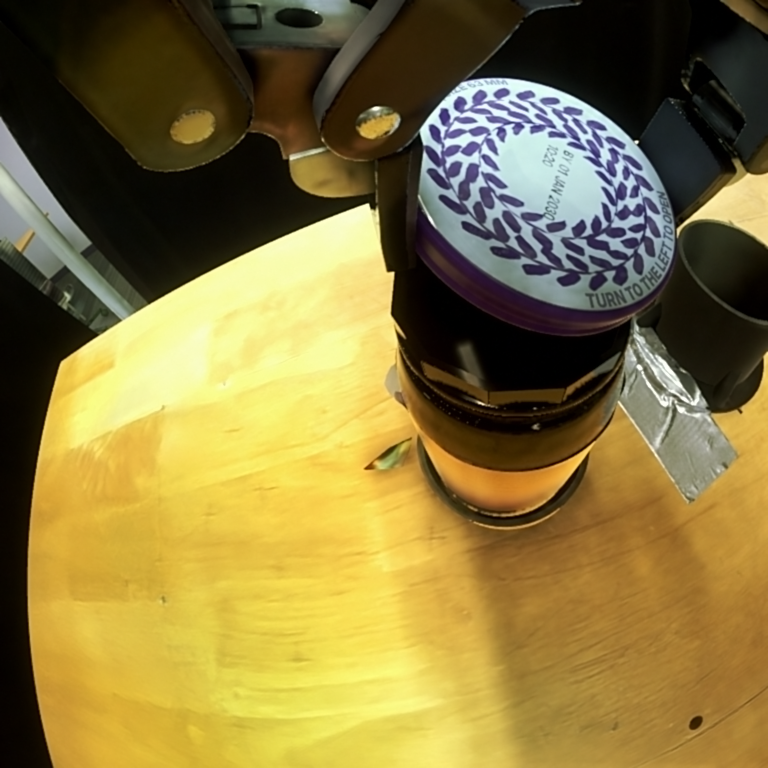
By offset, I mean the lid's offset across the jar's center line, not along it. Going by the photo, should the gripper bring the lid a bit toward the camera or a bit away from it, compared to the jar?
A bit toward the camera, 12.2 mm.

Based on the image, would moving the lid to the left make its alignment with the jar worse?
No

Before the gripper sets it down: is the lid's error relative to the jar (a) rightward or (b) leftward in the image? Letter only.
a

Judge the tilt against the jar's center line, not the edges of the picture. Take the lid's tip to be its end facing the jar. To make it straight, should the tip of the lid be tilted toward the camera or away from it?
The tip should be tilted 16° toward the camera.

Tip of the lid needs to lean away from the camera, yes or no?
No

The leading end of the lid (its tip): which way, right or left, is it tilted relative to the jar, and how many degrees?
Left, 19°

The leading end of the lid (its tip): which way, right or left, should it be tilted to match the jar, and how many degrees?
Right, 19°
